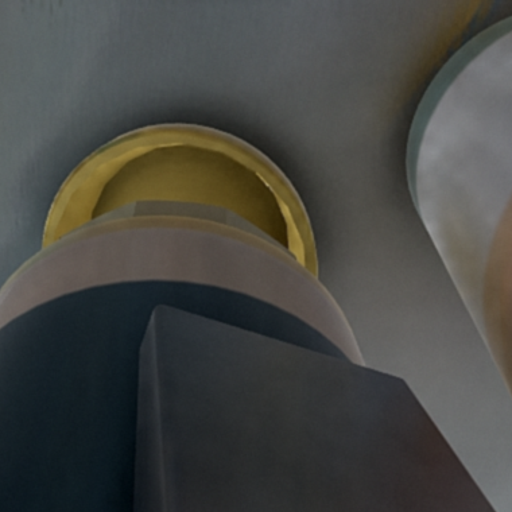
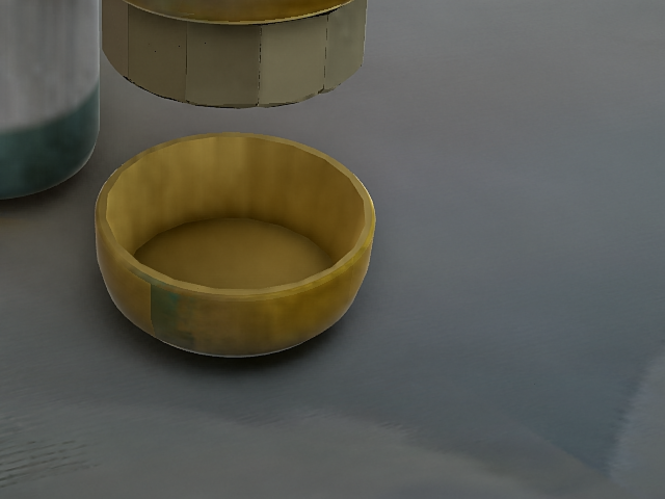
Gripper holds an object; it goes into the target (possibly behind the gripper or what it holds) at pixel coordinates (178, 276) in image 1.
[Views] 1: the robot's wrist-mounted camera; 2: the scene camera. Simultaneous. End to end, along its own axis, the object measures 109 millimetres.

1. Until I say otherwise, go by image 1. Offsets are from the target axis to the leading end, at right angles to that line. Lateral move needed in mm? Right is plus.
-3.4 mm

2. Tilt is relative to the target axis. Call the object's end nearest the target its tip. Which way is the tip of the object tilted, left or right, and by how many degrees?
Left, 7 degrees

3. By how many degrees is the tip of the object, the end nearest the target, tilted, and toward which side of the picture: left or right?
7° to the left
